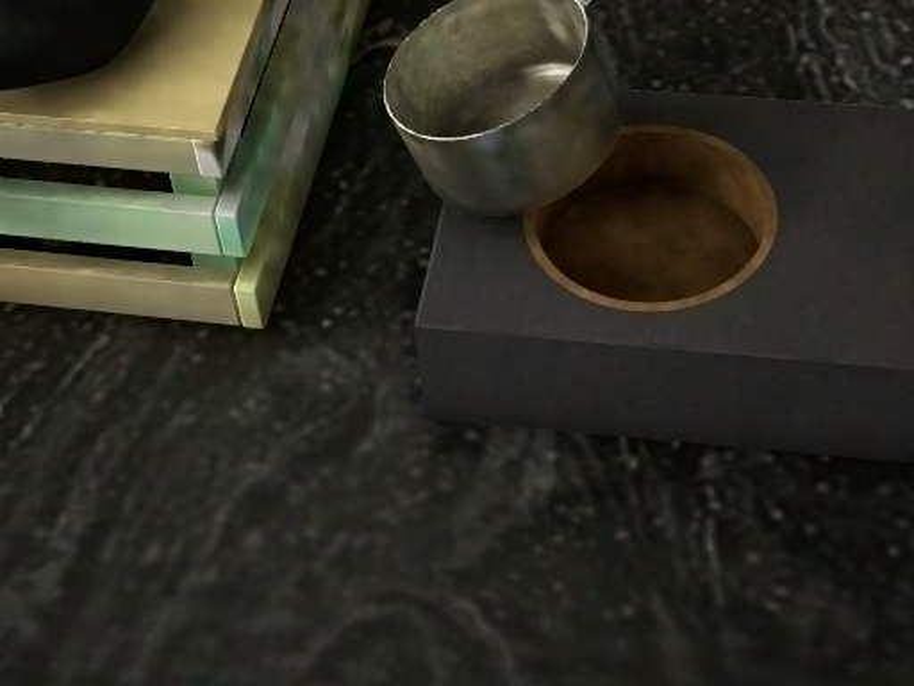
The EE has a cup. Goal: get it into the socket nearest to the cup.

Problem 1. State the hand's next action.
Tilt the cup's top 18° to the right, pivoting on its bottom. Shift the cup 23.5 mm to the right and 12.5 mm toward the viewer. Then guide it straight in.
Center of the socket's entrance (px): (649, 214)
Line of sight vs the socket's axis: 43°
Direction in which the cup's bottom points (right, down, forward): [0.38, 0.61, 0.69]
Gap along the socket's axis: 8.6 mm
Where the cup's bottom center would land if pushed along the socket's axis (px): (530, 173)
